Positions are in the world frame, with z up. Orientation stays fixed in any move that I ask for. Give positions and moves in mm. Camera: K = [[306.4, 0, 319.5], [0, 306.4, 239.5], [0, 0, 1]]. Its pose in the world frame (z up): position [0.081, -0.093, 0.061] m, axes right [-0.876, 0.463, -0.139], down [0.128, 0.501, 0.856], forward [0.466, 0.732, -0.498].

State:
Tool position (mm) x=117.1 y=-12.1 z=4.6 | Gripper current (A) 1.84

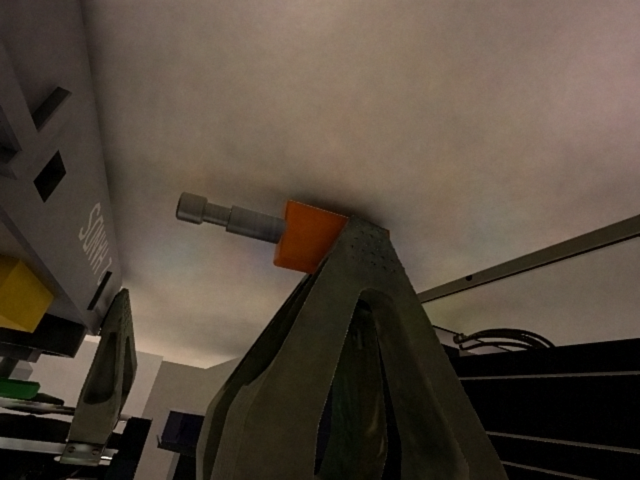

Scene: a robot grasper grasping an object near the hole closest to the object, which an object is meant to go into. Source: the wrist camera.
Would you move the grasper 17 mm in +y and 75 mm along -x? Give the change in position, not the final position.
x=-75.0 y=17.0 z=0.0
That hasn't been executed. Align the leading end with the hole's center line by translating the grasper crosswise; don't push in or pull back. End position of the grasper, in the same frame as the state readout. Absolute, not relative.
x=115.7 y=-12.9 z=10.0
